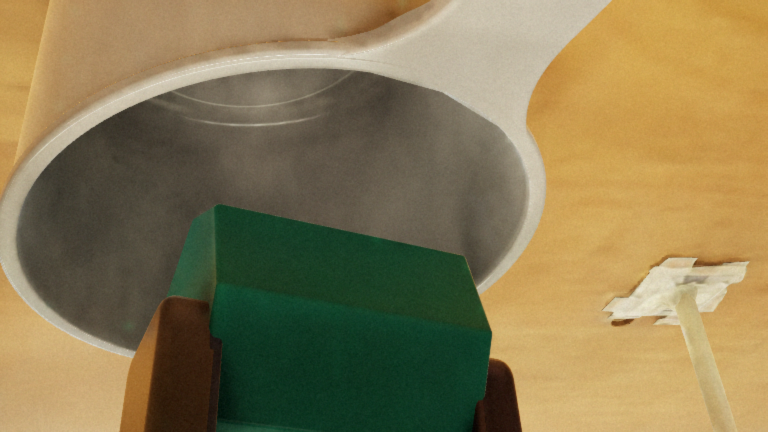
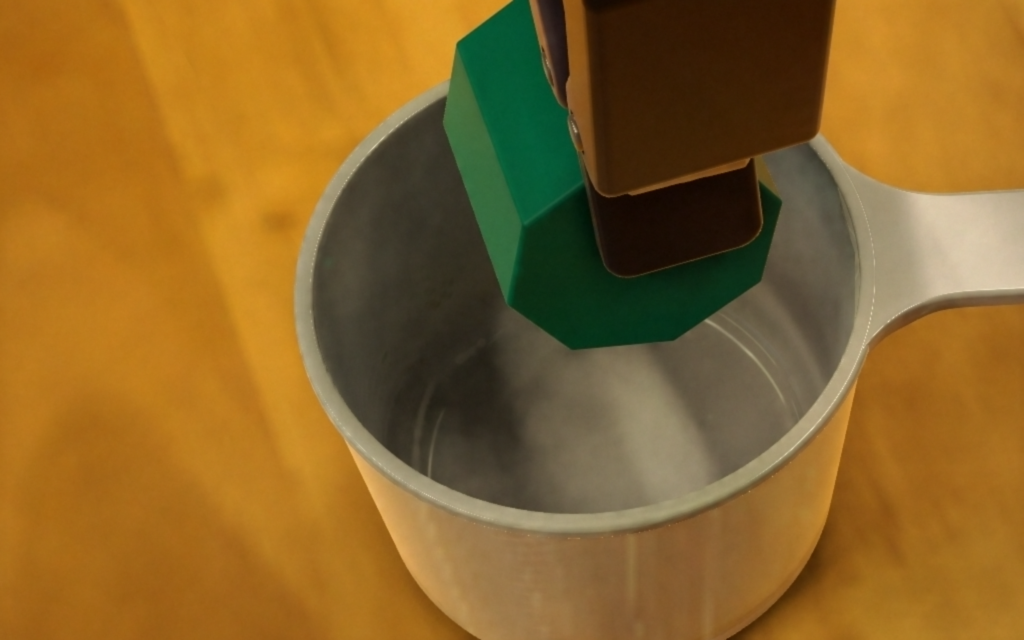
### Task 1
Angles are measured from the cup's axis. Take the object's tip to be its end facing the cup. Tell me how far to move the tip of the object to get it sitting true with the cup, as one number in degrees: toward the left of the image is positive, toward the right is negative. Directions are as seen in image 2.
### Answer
-15°
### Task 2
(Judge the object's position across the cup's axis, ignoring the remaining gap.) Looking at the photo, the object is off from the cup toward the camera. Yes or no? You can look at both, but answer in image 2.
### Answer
Yes
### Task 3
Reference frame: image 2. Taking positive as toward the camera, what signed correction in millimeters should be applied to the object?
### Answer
-0.9 mm
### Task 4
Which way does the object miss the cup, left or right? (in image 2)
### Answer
right
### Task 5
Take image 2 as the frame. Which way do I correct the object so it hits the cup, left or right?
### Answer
left
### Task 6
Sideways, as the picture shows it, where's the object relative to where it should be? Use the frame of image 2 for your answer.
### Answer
Too far right
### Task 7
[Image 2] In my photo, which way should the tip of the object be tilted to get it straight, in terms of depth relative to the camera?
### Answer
Away from the camera
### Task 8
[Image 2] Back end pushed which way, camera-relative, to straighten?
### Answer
Toward the camera.
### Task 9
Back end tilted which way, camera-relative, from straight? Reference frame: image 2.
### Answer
Away from the camera.
